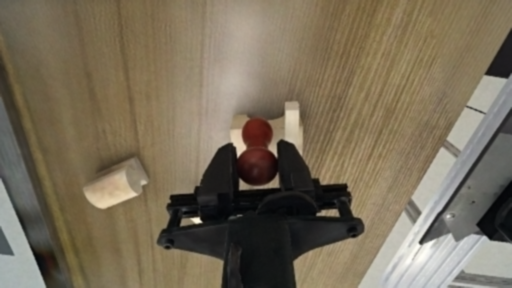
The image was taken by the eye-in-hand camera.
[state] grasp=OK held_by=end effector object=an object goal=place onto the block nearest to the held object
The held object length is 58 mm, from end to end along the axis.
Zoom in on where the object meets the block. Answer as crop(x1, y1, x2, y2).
crop(160, 70, 300, 210)
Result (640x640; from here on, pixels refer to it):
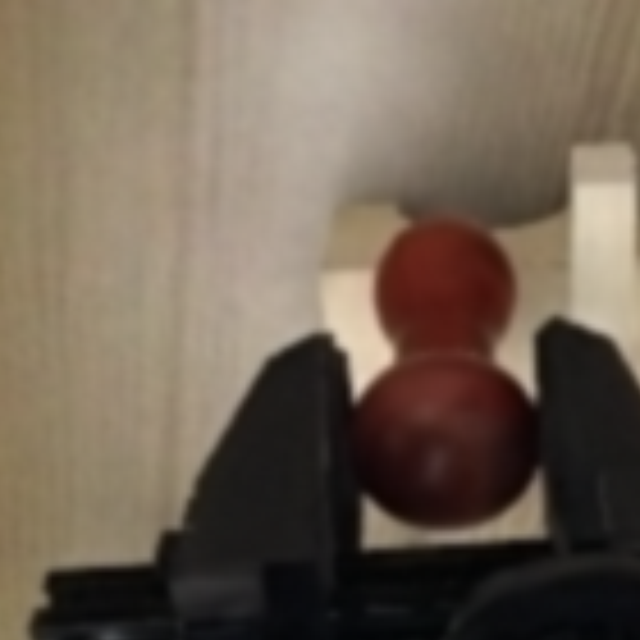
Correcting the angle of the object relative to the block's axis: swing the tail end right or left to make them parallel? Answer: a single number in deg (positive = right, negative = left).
-1
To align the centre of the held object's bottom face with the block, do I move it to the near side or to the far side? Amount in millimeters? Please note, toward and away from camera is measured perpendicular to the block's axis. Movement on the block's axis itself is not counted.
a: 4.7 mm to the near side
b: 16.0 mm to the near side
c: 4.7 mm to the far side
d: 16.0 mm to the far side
d
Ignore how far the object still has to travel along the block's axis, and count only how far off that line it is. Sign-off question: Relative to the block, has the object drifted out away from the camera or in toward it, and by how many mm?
In toward the camera, 16.0 mm
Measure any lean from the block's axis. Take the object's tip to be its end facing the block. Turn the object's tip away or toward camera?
away
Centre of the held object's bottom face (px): (445, 271)
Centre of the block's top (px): (446, 337)
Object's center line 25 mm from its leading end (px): (445, 352)
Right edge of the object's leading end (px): (510, 273)
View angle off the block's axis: 30 degrees
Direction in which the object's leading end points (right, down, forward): [0.01, -0.56, 0.83]
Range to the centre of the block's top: 22.2 cm
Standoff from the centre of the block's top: 4.6 mm
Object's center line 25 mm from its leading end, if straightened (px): (441, 342)
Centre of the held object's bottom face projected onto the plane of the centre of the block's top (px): (445, 259)
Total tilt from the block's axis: 4 degrees
